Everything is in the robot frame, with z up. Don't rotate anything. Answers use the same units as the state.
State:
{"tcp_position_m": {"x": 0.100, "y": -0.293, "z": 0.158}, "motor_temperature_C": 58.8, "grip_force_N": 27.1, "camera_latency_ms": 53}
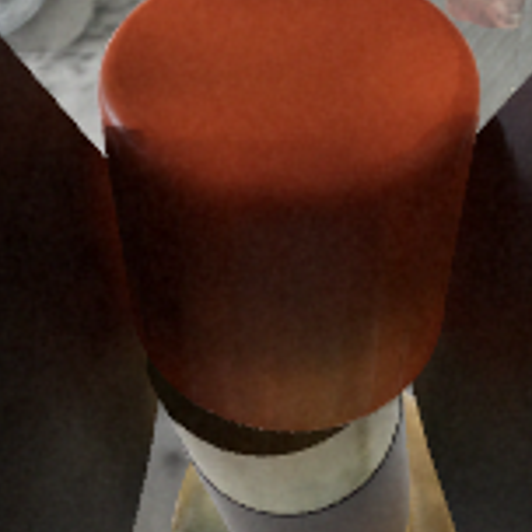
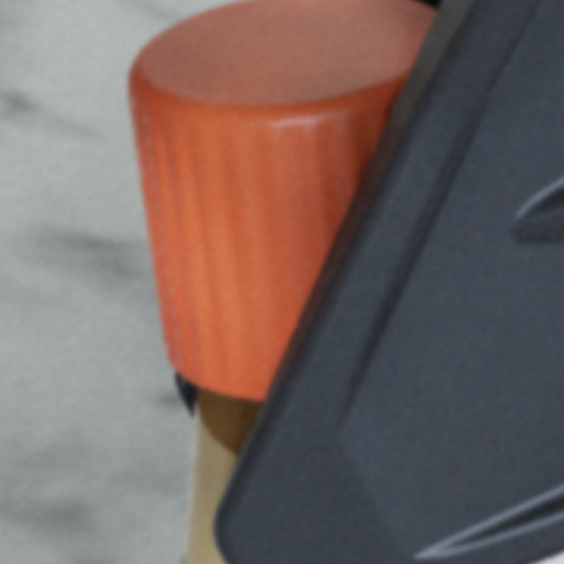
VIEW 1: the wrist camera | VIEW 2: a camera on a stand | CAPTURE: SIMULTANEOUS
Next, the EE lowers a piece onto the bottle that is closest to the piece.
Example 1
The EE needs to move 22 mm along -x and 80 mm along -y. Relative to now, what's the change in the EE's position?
{"x": -0.022, "y": -0.080, "z": 0.000}

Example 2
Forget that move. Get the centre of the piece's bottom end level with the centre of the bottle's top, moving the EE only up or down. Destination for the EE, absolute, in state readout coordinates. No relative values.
{"x": 0.100, "y": -0.293, "z": 0.153}
